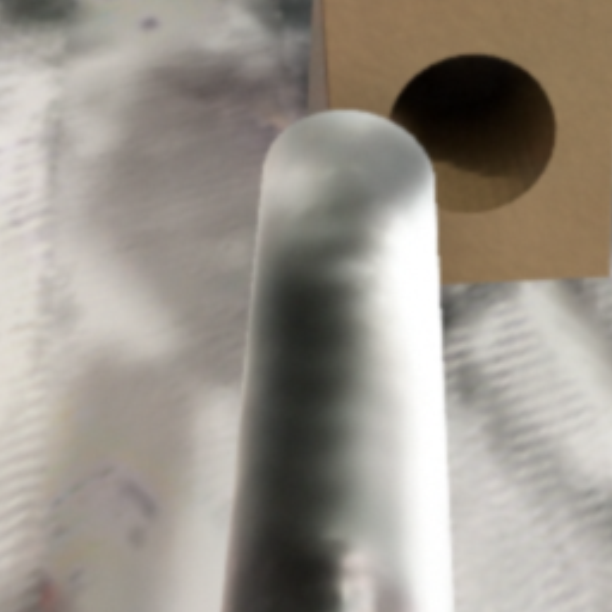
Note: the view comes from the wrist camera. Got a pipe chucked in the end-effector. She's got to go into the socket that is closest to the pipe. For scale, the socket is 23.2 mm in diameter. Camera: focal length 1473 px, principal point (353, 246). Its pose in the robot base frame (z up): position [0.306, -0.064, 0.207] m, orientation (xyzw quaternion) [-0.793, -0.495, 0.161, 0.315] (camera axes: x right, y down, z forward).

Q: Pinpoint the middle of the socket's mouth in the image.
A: (471, 135)
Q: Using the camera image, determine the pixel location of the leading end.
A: (348, 176)
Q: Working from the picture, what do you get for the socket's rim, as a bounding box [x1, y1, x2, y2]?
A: [386, 53, 555, 213]
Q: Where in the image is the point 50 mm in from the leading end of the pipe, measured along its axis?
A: (340, 484)
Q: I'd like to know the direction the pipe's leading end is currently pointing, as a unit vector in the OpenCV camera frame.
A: [0.01, -0.66, 0.76]
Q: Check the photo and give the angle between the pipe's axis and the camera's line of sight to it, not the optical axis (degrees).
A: 38°
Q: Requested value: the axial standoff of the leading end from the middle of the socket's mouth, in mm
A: 14.2 mm
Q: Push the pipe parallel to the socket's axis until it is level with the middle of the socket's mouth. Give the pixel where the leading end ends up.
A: (348, 132)
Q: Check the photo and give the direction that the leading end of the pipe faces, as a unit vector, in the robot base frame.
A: [-0.87, 0.47, -0.13]
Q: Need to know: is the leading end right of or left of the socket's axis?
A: left
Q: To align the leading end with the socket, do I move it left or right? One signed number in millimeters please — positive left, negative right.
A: -16.4
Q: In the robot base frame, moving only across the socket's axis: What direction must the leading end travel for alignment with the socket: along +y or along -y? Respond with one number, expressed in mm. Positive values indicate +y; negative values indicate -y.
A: 14.7
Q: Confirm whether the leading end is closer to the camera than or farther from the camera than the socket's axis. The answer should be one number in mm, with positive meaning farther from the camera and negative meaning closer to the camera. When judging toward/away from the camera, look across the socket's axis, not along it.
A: -2.4
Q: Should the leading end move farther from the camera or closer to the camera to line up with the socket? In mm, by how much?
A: farther, 2.4 mm
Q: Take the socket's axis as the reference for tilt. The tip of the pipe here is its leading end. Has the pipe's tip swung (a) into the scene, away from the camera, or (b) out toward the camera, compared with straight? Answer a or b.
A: b
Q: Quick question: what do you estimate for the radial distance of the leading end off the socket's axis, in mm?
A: 16.6 mm
